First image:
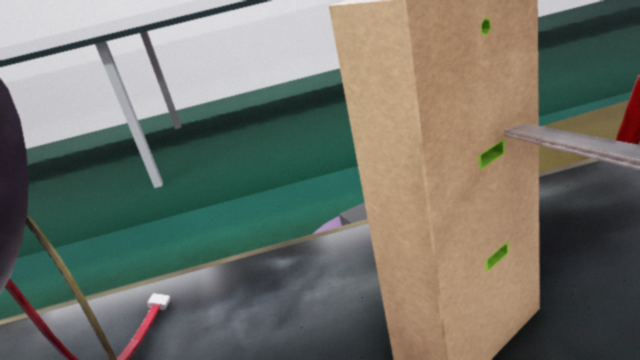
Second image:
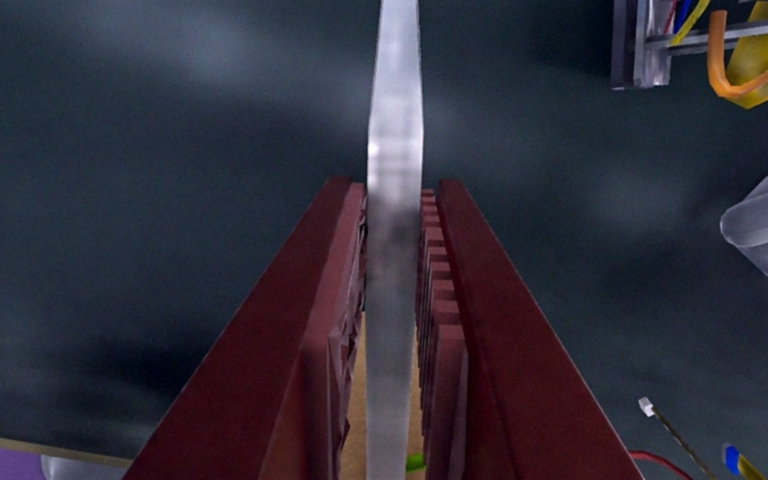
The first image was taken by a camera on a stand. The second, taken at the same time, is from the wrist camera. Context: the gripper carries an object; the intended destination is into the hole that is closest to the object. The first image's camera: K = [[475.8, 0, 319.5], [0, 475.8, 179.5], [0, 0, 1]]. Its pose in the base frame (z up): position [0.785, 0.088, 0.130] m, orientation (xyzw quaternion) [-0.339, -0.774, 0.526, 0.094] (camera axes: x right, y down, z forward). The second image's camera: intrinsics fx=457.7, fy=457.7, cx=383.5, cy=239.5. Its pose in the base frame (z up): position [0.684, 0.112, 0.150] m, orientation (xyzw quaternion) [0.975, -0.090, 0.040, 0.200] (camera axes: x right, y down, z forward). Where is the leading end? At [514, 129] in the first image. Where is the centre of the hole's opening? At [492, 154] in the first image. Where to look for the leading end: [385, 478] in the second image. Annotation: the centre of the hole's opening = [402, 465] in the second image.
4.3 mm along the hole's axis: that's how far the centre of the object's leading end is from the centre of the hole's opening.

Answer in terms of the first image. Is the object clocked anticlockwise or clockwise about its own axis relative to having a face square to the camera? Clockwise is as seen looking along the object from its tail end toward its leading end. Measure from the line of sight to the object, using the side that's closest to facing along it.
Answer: Anticlockwise
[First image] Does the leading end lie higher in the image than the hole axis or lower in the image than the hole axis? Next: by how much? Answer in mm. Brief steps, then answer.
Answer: Leading end at [514, 129], hole at [492, 154]
Gap along the axis ≈ 4.3 mm
Pushed straight in, it lands at [499, 127]
Its miss has a component of 27.5 px toward the top of the picture
Scale that way ≈ 3.77 px/mm
Offset = 27.5 / 3.77 = 7.3 mm
=> 7.3 mm higher
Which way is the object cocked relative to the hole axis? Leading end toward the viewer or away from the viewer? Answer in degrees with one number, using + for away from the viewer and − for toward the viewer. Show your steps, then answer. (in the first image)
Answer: If it were straight, the object would be seen about 61° from end-on
It's seen about 51° from end-on
Its tail end leans 61 - 51 = 10° toward the viewer, so its leading end points away from the viewer
=> 10
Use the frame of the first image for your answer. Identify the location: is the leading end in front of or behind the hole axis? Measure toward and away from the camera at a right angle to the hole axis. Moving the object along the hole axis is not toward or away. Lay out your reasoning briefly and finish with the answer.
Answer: The first image: leading end at [514, 129], hole at [492, 154]
The second image: leading end at [385, 478], hole at [402, 465]
Let g be the gap along the axis, d the offset away from the first image's camera, and s the offset downward in the first image
s ≈ -7.3 mm
In the first image it looks 4.0 mm out along the axis: 0.86 g + 0.5 d + 0.02 s = 4.0
In the second image it looks -4.3 mm across the axis (right is positive): -0.87 d + 0.48 s = -4.3
Solving: g = 4.3 mm, d = 0.9 mm
=> Behind
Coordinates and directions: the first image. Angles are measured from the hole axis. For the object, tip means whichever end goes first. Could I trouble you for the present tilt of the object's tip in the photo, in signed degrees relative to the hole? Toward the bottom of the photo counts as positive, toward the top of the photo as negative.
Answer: -4°
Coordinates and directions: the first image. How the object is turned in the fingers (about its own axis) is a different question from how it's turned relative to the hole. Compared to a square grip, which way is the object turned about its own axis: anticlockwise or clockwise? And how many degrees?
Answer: 1° clockwise
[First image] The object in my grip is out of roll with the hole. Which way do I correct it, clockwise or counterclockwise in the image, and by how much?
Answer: Counterclockwise, by 9°.
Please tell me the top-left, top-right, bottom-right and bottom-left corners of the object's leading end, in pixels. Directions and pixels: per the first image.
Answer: [503, 129], [526, 123], [526, 130], [503, 136]
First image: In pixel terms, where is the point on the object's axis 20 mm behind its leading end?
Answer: [587, 145]
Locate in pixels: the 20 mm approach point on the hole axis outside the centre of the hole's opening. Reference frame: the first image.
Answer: [567, 169]
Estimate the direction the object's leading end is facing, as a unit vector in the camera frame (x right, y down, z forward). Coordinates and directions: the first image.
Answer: [-0.47, -0.27, 0.84]
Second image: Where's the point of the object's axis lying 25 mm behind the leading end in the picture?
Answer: [389, 389]
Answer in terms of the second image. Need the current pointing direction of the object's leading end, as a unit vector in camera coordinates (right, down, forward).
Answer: [-0.03, 0.91, 0.41]
